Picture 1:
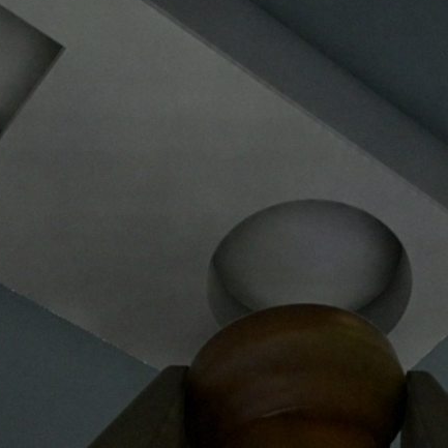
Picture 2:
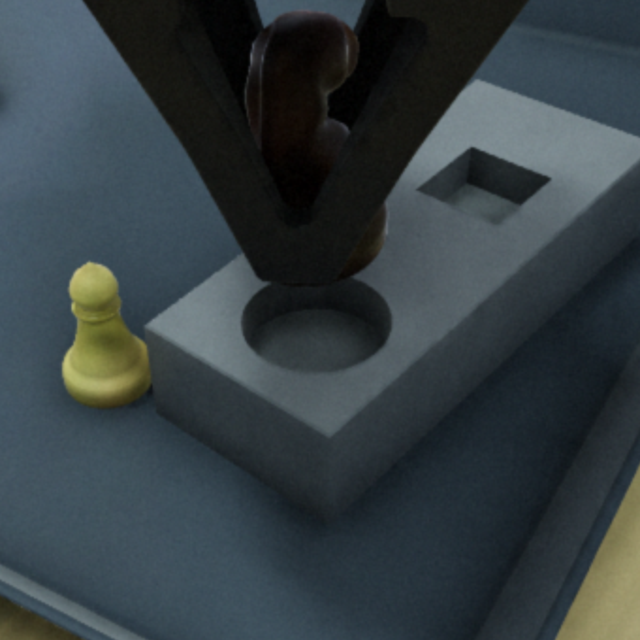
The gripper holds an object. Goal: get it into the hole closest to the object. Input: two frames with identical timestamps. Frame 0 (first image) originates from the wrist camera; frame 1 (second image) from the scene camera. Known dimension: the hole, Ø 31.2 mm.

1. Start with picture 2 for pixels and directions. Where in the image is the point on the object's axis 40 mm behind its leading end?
(288, 65)

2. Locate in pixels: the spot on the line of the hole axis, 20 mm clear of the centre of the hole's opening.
(316, 243)

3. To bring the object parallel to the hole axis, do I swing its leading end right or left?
Left

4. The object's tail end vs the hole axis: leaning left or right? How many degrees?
Left, 7 degrees

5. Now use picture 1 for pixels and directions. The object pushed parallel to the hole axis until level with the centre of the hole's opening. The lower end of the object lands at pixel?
(290, 287)

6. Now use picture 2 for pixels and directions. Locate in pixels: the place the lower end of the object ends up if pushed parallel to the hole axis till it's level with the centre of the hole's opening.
(315, 311)

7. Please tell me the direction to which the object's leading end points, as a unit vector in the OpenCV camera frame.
[0.22, 0.62, 0.75]

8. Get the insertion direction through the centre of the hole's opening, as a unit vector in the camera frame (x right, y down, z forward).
[0.10, 0.68, 0.72]

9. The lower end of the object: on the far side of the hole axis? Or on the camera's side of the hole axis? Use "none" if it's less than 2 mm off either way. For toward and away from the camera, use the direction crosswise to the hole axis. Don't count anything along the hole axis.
Far side

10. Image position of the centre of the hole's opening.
(316, 320)

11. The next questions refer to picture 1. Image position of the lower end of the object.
(292, 377)

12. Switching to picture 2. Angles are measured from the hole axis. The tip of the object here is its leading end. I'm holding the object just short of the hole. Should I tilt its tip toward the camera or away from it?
Toward the camera.

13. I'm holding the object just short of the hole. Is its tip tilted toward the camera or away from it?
Away from the camera.

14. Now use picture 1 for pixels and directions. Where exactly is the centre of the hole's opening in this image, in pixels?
(309, 286)

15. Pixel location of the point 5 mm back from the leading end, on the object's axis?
(296, 408)

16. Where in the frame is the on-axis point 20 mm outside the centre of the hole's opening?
(315, 382)

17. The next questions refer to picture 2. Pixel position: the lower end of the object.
(315, 239)
